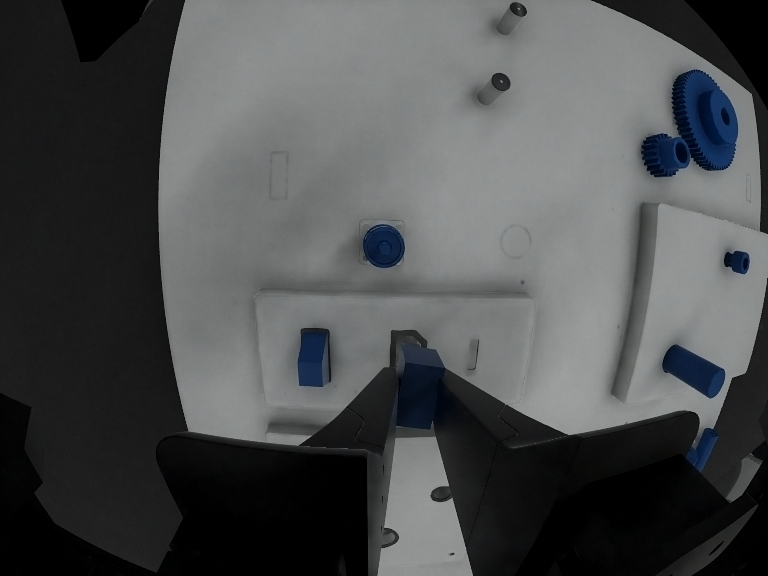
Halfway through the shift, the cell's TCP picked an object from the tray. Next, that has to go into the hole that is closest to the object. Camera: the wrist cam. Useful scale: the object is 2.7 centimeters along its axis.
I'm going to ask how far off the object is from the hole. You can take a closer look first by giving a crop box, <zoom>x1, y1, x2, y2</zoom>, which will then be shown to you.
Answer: <zoom>360, 300, 500, 440</zoom>
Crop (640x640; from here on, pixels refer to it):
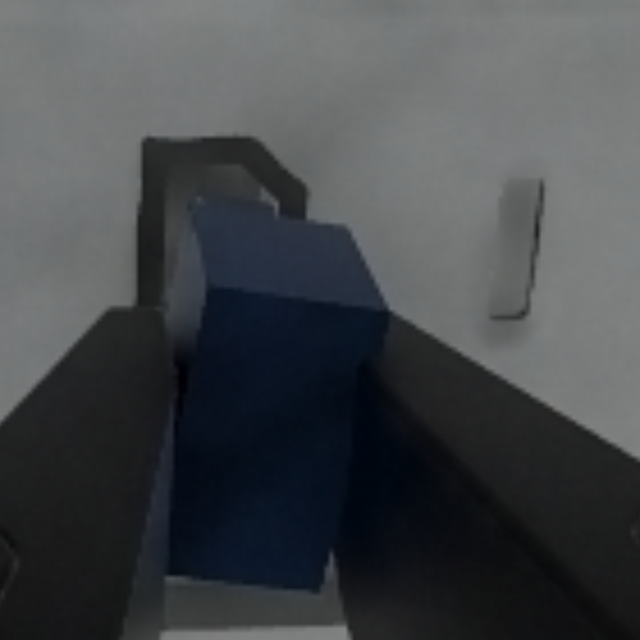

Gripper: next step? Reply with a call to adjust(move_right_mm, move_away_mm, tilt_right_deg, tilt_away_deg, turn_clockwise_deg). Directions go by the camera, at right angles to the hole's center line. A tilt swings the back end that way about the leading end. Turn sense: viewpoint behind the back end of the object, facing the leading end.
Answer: adjust(0.1, 2.7, 0, 3, 0)

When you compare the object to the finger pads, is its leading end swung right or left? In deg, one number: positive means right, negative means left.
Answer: -0.1
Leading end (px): [227, 297]
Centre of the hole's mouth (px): [219, 261]
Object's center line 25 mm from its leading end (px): [262, 435]
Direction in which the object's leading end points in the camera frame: [-0.02, -0.15, 0.99]
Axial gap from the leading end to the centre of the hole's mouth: 13.3 mm
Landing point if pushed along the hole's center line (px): [211, 234]
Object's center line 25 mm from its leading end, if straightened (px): [268, 452]
